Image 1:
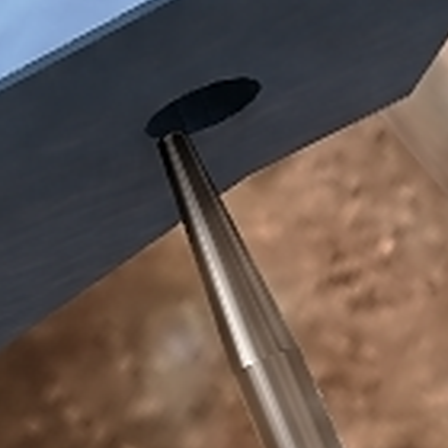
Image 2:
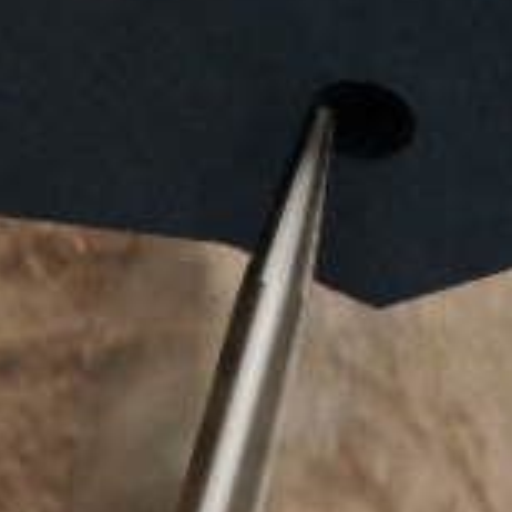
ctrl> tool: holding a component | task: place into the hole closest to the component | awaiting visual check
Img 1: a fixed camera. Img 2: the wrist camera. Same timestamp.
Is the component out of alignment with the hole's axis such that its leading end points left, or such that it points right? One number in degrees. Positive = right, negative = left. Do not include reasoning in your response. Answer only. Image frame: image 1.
0
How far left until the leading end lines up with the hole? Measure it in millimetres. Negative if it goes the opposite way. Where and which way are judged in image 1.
-3.4
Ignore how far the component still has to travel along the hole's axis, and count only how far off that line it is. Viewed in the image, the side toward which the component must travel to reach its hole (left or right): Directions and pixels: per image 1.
Right
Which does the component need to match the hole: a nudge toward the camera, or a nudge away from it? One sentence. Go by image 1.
It needs a nudge toward the camera.
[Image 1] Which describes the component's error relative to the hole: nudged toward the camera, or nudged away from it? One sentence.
It's nudged away from the camera.
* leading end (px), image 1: (170, 136)
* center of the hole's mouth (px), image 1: (203, 108)
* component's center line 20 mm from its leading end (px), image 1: (263, 353)
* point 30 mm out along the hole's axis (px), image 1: (344, 442)
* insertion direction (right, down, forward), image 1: [-0.37, -0.90, 0.21]
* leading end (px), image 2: (320, 114)
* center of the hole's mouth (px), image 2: (360, 121)
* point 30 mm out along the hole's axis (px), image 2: (295, 408)
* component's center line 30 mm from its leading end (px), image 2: (246, 406)
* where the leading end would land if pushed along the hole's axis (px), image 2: (322, 109)
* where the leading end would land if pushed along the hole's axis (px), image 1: (167, 129)
